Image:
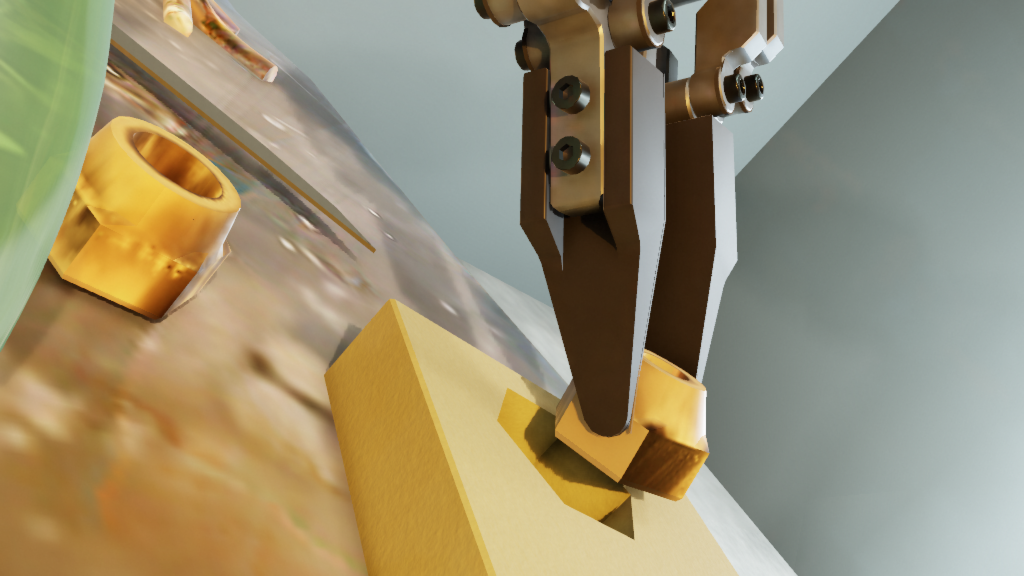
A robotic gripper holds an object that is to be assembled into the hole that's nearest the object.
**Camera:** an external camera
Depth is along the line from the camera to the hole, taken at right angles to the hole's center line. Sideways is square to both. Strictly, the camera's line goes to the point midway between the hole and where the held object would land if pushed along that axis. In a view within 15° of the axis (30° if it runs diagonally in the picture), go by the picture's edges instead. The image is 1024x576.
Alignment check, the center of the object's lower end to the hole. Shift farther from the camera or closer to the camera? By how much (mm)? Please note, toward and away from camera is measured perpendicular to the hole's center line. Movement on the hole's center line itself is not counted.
9 mm closer
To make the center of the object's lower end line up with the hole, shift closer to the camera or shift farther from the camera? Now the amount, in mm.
9 mm closer
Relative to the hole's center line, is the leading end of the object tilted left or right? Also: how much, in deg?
13 deg right
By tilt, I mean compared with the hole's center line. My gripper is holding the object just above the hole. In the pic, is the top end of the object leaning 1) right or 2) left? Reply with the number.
2
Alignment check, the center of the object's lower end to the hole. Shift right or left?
Left
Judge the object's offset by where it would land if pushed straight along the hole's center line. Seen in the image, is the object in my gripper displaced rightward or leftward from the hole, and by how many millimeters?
Rightward, 5 mm
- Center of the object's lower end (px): [613, 456]
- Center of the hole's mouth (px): [567, 459]
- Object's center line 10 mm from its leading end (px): [641, 407]
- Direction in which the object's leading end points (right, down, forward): [-0.47, 0.87, 0.15]
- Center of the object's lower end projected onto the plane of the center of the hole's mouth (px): [600, 469]
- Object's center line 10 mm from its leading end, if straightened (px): [652, 416]
